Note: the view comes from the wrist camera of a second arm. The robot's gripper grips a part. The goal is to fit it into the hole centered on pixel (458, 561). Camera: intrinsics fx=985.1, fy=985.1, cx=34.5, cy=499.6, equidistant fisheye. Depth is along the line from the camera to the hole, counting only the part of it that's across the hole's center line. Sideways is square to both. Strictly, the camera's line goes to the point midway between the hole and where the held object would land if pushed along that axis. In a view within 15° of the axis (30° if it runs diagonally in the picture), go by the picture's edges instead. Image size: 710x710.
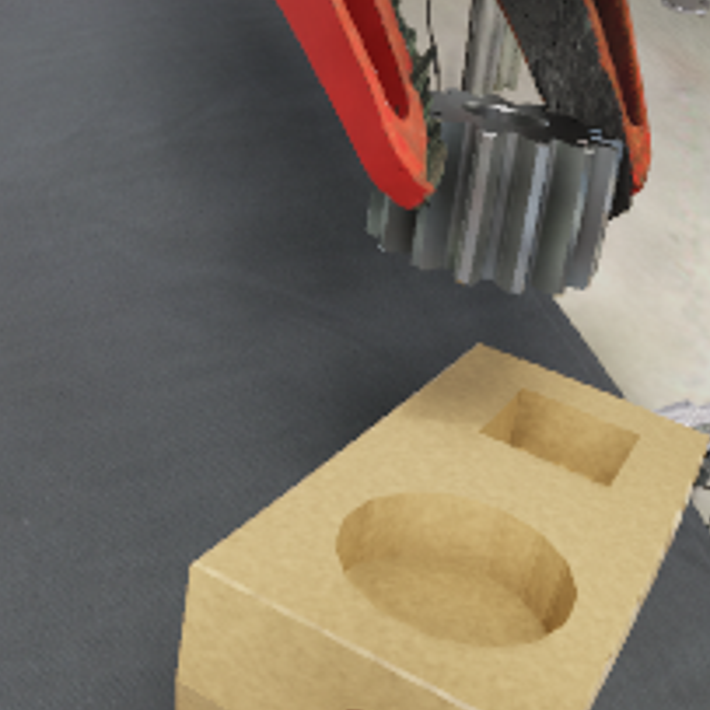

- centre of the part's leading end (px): x=481, y=249
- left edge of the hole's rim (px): x=338, y=527
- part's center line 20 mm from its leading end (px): x=499, y=141
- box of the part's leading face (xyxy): [367, 210, 594, 296]
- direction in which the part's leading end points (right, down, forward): [0.01, 0.82, 0.57]
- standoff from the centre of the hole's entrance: 45 mm
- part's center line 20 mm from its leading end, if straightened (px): x=499, y=141
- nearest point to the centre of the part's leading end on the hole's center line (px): x=521, y=319
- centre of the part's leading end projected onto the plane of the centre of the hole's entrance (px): x=436, y=463
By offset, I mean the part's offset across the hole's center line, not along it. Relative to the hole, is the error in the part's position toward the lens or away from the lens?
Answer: Away from the lens
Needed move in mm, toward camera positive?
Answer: 32 mm
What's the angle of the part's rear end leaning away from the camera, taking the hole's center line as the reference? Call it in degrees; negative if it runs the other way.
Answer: -1
